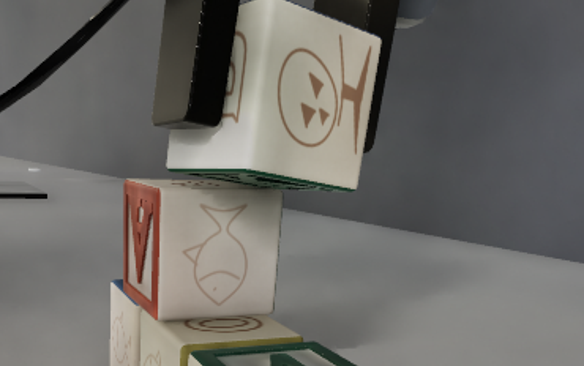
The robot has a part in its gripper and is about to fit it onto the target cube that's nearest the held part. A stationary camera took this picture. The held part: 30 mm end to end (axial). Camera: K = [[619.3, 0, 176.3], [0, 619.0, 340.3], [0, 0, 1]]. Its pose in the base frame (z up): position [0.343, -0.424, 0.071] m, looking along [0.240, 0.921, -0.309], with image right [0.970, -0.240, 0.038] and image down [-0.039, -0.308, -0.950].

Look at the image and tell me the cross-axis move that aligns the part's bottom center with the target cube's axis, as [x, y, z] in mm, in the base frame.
[-4.0, -0.6, 0.0]
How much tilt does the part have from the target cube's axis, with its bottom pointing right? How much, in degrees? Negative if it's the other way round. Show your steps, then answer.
Bottom at [258, 181]
30 mm back along its center line: [280, 31]
If it were straight, that would be at [270, 26]
The difference has a component of 10.8 px right
At about 5.02 px/mm, that's 10.8 / 5.02 = 2.2 mm
Its top leans asin(2.2 / 30) = 4° that way, so its bottom points left
=> -4
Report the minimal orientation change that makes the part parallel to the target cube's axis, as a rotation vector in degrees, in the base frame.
[5, -6, 0]
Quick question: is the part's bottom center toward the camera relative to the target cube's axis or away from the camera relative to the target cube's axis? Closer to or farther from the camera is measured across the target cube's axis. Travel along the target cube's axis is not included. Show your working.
Bottom at [258, 181], target cube at [231, 329]
Gap along the axis ≈ 32.6 mm
Pushed straight on, it lands at [246, 328]
Its miss has a component of 2.5 px away from the camera
Scale that way ≈ 1.25 px/mm
Offset = 2.5 / 1.25 = 2.0 mm
=> Away
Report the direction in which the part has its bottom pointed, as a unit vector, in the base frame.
[-0.11, -0.09, -0.99]
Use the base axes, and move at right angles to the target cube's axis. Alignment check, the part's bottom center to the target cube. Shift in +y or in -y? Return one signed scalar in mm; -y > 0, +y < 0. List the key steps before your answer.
Move right ≈ -3.5 mm, along [0.94, -0.35, 0.00]
Move away from the camera ≈ -2.0 mm, along [0.35, 0.94, 0.00]
y: -3.5 × -0.35 + -2.0 × 0.94 = -0.7 mm
=> 0.7
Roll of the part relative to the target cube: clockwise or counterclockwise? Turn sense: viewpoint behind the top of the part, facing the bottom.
Counterclockwise
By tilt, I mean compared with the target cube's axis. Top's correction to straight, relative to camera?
7° toward the camera.
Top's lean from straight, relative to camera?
7° away from the camera.
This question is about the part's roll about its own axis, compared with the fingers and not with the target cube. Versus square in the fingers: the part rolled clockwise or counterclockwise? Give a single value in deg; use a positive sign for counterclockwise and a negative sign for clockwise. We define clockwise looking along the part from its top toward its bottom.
11
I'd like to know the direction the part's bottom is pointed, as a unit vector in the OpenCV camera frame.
[-0.12, 0.97, 0.19]
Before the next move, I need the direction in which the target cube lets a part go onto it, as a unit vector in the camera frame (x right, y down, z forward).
[-0.04, 0.95, 0.31]
